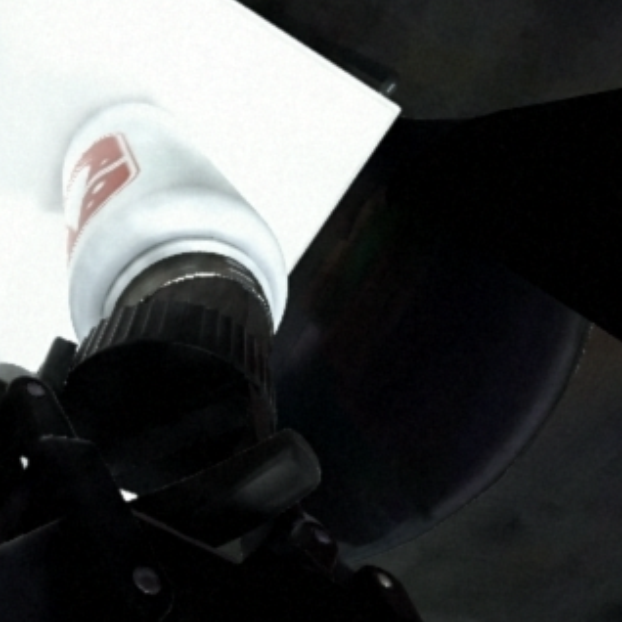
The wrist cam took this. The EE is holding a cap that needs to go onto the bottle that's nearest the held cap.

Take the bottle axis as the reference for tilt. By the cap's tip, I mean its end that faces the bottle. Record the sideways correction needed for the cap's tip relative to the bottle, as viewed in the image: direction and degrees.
Left, 16°
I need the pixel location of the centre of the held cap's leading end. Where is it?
(170, 386)
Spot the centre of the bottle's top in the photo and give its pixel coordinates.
(196, 348)
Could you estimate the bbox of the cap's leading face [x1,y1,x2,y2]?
[74, 298, 273, 455]
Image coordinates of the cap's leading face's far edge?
(194, 455)
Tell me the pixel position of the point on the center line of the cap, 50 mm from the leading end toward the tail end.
(149, 497)
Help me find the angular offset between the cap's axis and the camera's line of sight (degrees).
39°
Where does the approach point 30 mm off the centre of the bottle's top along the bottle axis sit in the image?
(214, 396)
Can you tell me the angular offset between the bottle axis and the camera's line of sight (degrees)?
33°
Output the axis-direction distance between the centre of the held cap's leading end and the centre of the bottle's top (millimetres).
16 mm
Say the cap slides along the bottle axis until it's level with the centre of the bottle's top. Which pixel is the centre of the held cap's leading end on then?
(163, 362)
